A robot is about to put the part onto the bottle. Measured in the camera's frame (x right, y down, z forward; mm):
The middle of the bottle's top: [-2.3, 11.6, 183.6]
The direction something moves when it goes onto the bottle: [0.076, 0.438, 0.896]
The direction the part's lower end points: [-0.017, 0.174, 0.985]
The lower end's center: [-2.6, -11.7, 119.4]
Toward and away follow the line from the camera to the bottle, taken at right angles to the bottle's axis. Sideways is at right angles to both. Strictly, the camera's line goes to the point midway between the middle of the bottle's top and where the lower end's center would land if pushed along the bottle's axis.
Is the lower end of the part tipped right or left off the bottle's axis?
Left
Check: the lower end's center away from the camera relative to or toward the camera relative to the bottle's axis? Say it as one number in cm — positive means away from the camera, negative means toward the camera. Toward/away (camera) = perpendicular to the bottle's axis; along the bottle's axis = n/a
-0.80
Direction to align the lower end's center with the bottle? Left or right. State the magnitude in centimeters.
0.33 cm left
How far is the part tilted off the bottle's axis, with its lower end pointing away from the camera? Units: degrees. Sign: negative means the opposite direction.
17
